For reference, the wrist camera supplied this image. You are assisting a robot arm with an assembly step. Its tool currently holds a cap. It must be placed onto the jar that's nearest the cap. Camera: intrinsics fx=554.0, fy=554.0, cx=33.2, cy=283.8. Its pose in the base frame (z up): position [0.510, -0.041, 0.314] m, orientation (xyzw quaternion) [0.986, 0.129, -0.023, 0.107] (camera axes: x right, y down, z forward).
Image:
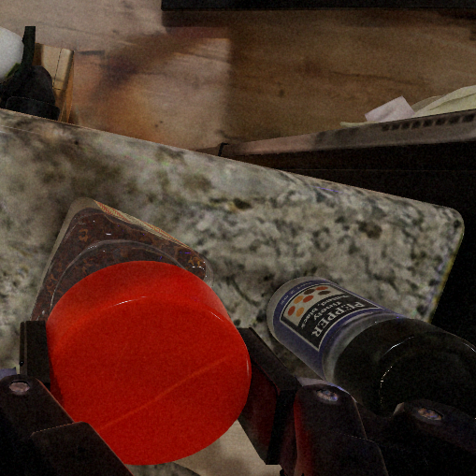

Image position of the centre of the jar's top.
[129, 330]

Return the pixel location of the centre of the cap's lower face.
[134, 345]

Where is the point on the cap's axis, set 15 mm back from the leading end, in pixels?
[142, 374]

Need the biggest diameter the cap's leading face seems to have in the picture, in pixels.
188

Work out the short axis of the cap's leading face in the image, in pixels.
158

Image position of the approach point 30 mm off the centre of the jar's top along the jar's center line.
[140, 363]

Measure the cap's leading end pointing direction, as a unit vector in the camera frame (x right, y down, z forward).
[0.01, -0.43, 0.90]

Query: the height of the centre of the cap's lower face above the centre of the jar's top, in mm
8.4

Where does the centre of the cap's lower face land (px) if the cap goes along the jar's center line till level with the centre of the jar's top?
[131, 337]

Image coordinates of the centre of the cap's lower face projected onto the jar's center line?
[132, 338]

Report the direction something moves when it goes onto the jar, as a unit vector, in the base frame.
[0.00, 0.00, -1.00]

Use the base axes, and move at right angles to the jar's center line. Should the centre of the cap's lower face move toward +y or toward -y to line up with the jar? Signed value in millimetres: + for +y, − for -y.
+1.9

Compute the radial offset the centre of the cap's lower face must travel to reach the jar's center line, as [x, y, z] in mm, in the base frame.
[-1.3, 1.9, 0.0]

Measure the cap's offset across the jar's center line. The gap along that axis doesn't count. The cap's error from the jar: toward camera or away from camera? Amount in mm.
Away from camera, 2.3 mm.

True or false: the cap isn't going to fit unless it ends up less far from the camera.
True

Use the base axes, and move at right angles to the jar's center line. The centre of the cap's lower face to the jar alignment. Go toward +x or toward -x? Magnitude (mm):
1.3 mm -x

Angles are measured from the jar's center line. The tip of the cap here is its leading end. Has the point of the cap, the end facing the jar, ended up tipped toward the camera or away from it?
Toward the camera
